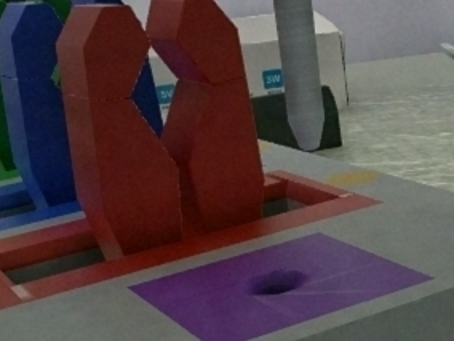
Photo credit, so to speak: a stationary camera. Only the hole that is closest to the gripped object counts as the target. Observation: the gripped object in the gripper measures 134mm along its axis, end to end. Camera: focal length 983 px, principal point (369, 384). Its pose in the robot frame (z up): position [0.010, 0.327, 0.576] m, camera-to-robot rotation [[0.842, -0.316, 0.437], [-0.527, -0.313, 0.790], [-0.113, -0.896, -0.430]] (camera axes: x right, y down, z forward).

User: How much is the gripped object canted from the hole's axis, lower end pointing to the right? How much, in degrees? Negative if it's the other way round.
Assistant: -1
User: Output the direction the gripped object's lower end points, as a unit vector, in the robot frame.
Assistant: [0.01, 0.06, -1.00]
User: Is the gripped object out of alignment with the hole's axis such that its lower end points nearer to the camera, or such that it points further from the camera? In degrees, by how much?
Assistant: further, 3°
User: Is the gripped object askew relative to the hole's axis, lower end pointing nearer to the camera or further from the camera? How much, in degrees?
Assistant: further, 3°
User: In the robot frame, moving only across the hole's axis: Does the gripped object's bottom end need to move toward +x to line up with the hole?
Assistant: no
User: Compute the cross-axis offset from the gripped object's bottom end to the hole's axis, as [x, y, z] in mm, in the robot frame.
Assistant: [-7.3, 2.7, 0.0]
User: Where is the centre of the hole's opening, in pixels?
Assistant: (274, 283)
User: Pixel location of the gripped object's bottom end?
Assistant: (309, 148)
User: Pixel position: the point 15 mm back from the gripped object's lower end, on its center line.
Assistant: (296, 36)
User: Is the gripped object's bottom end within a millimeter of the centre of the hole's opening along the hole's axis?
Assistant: no
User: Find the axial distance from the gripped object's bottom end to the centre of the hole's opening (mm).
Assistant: 18.6 mm
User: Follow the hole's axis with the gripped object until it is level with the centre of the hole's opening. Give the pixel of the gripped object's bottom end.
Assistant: (327, 273)
